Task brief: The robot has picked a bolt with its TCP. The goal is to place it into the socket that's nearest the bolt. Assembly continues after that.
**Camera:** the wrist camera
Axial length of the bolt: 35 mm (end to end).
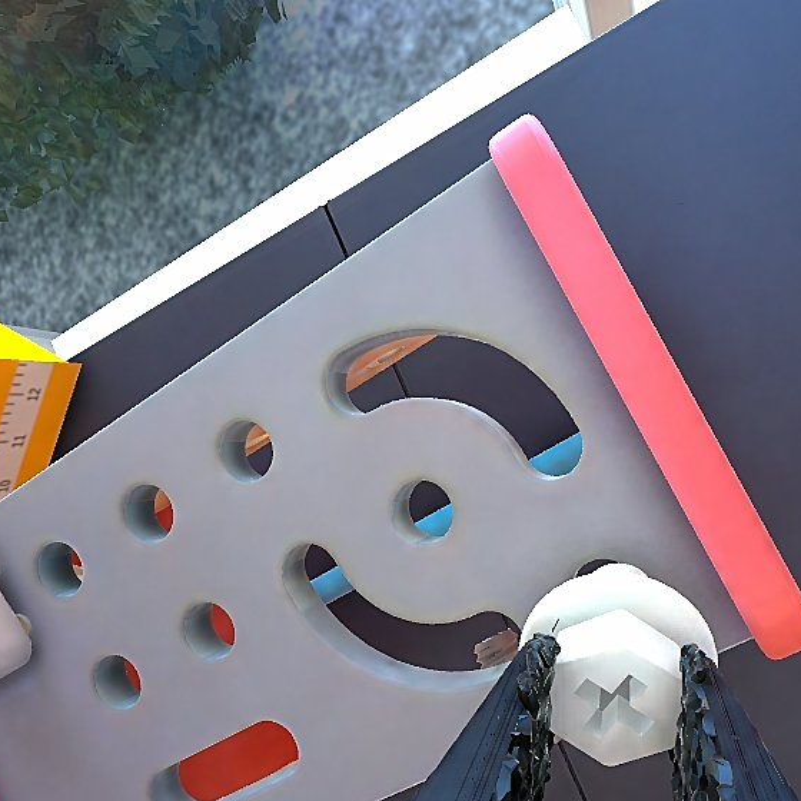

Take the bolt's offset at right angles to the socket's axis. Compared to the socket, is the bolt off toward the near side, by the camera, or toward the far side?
Toward the near side, 3.6 mm.

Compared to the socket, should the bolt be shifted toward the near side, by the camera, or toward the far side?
Toward the far side, 3.6 mm.
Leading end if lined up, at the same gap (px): [601, 599]

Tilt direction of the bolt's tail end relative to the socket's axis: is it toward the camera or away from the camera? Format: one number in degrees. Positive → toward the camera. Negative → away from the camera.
-11

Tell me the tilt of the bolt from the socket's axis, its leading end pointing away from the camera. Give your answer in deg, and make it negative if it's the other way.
-11
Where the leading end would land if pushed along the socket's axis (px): [621, 583]
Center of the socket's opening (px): [604, 593]
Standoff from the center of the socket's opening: 4.6 mm

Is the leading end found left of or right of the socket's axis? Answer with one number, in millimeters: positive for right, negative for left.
3.1

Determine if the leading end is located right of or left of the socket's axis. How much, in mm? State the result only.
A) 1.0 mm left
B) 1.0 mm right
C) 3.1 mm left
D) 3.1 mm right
D

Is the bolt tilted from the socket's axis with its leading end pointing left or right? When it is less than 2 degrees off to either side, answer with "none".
Left
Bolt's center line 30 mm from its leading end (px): [617, 683]
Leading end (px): [620, 589]
